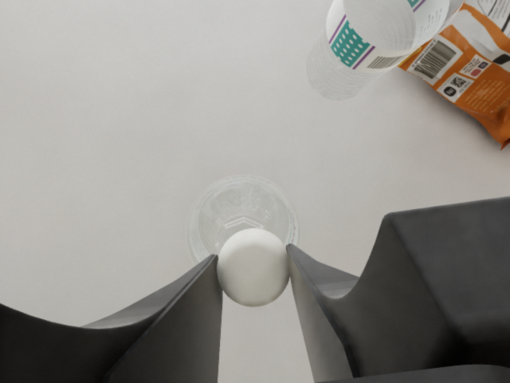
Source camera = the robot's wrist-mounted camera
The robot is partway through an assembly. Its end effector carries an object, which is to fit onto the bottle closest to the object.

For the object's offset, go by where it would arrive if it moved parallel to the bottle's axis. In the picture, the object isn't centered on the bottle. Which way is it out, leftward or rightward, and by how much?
Rightward, 4.2 mm
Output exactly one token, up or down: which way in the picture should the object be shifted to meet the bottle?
up
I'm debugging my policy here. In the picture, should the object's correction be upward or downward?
Upward
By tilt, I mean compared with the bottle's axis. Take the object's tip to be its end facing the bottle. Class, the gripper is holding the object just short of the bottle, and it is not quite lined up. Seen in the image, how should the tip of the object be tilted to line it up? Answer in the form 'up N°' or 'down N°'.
down 5°
